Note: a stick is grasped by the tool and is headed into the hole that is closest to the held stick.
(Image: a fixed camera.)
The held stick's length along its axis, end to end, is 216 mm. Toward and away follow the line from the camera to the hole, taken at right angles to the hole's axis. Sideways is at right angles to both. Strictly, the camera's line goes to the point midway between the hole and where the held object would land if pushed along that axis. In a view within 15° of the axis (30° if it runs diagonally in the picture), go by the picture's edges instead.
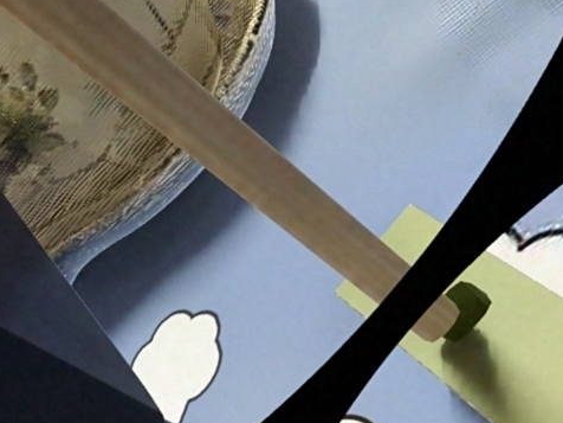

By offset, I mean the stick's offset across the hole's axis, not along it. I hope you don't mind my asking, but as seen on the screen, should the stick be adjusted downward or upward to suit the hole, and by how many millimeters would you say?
Upward, 2.9 mm

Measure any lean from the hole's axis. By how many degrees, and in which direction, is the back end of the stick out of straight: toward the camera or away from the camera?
5.2°, toward the camera

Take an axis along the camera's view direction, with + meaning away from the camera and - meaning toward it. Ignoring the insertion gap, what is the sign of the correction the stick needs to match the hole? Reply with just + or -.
+

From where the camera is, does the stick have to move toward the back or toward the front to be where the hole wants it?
back
